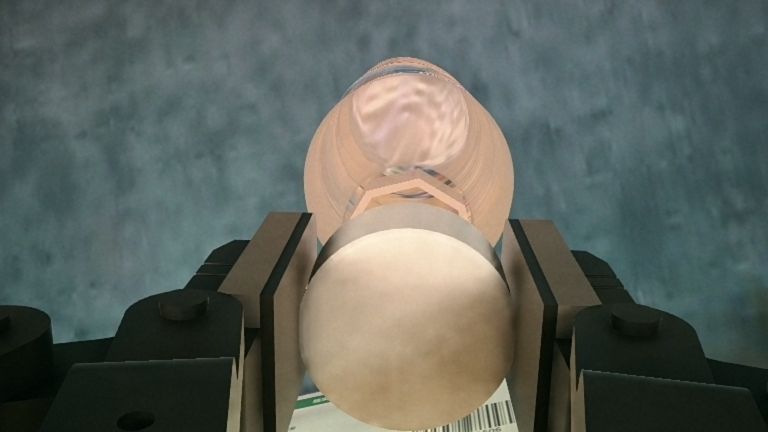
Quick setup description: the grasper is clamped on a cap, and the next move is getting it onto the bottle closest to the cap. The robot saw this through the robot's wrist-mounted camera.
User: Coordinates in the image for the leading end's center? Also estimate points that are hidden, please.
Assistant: (407, 297)
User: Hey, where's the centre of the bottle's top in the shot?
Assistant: (408, 245)
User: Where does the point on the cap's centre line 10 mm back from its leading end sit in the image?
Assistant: (407, 324)
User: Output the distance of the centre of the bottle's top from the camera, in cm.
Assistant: 14.8 cm
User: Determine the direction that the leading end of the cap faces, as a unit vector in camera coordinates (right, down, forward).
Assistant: [0.03, -0.28, 0.96]
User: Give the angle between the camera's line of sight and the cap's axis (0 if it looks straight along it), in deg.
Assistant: 22
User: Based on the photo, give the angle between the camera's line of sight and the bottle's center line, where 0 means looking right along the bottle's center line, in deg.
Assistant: 15
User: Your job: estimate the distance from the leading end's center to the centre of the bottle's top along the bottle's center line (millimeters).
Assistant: 24.5
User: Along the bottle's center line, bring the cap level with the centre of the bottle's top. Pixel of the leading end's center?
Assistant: (407, 254)
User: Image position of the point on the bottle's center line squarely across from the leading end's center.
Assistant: (408, 287)
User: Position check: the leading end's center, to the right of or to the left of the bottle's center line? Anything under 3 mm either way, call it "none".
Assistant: none
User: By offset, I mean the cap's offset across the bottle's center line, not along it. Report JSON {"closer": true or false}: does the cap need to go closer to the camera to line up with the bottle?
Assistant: {"closer": true}
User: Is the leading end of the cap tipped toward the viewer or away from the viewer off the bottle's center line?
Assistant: toward
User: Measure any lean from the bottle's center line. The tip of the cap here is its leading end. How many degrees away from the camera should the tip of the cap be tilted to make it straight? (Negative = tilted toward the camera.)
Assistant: 3°
